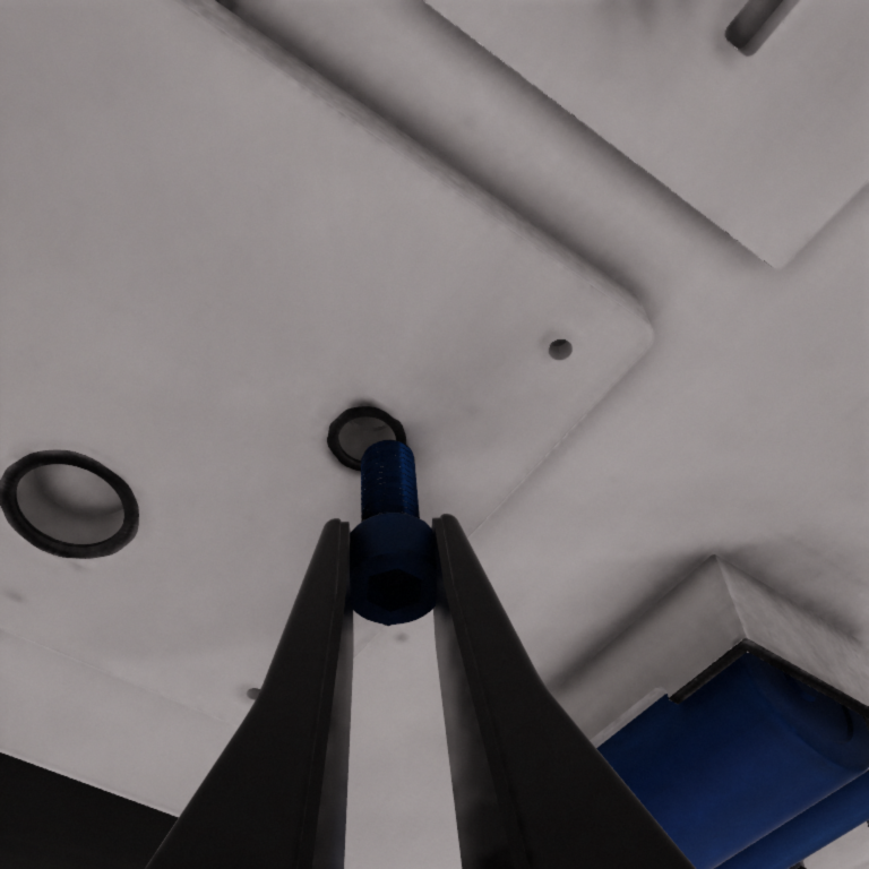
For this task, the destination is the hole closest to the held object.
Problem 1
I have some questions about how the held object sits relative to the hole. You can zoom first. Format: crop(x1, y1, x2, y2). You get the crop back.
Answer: crop(240, 410, 480, 650)
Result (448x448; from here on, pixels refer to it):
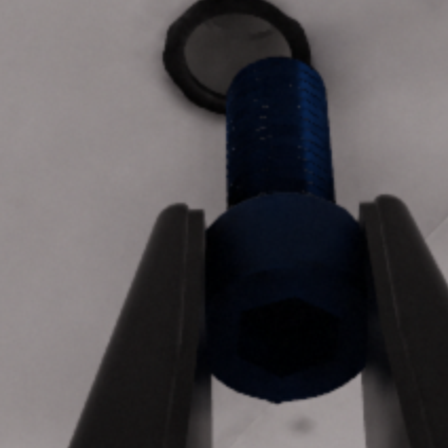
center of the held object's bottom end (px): (276, 93)
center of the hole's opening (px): (237, 58)
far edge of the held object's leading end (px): (272, 133)
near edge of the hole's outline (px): (241, 13)
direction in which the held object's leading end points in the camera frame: [-0.07, -0.56, 0.82]
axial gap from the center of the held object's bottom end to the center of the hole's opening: 2 mm
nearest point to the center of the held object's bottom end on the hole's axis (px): (236, 70)

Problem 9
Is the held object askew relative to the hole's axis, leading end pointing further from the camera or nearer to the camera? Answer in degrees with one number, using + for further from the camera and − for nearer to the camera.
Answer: 0

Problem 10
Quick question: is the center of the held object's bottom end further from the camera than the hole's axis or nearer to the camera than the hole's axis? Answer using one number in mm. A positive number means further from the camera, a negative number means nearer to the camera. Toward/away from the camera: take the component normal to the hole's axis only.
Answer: 2

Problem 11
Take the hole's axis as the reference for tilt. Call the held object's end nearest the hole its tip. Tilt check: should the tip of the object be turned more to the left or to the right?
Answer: right
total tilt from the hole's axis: 4°
